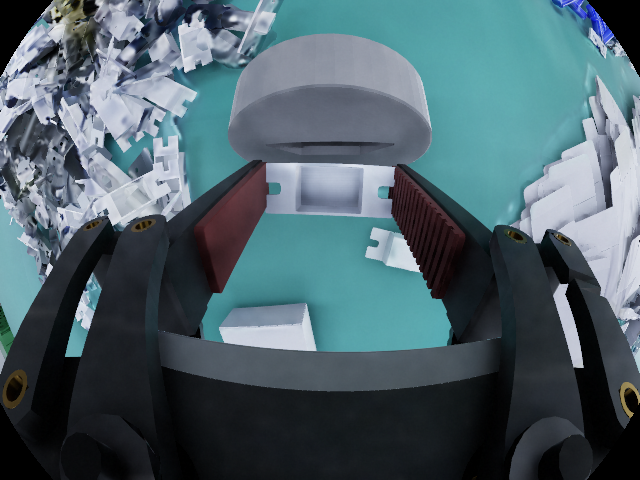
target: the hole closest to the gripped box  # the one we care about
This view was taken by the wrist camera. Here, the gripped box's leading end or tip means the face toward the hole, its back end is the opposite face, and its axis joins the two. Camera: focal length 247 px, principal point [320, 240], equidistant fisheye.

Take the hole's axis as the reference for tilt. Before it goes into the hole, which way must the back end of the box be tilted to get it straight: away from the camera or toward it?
The back end must be tilted 25° toward the camera.
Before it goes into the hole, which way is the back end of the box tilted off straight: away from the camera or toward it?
The back end is tilted 25° away from the camera.
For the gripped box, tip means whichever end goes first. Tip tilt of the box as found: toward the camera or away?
As found, the tip is tilted 25° toward the camera.
